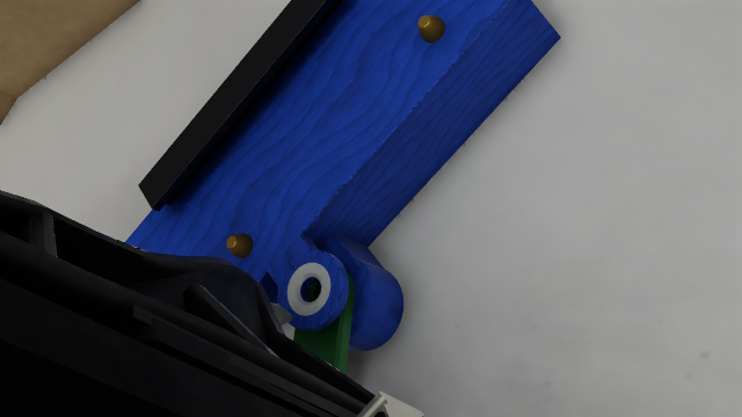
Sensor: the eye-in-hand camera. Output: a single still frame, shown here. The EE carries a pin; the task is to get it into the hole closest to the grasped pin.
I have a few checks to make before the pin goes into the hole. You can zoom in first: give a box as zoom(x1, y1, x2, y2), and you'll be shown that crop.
zoom(260, 260, 410, 410)
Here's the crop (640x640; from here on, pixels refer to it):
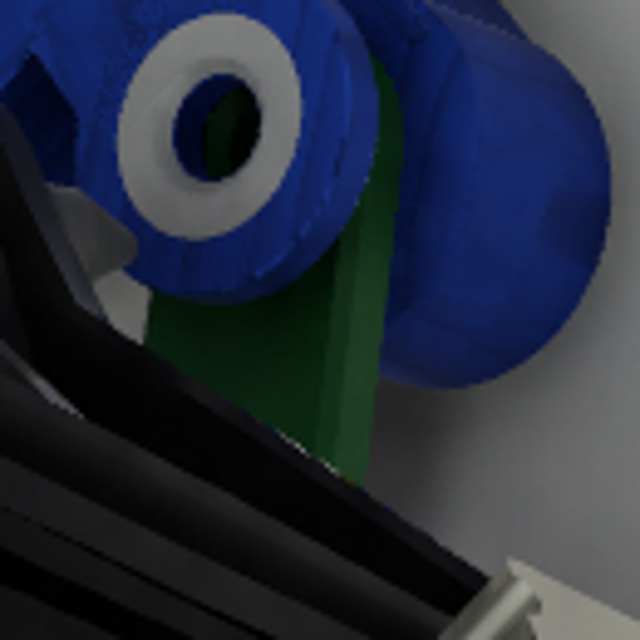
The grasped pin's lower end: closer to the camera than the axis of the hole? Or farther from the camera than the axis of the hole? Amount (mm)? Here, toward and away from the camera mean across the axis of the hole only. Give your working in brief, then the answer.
Leading end at (124, 248), hole at (207, 125)
Gap along the axis ≈ 7.6 mm
Pushed straight in, it lands at (192, 267)
Its miss has a component of 27.2 px closer to the camera
Scale that way ≈ 11.2 px/mm
Offset = 27.2 / 11.2 = 2.4 mm
=> closer, 2.4 mm
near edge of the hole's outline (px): (254, 138)
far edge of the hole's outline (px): (161, 112)
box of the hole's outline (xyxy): [158, 65, 257, 185]
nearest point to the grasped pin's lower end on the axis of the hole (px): (140, 103)
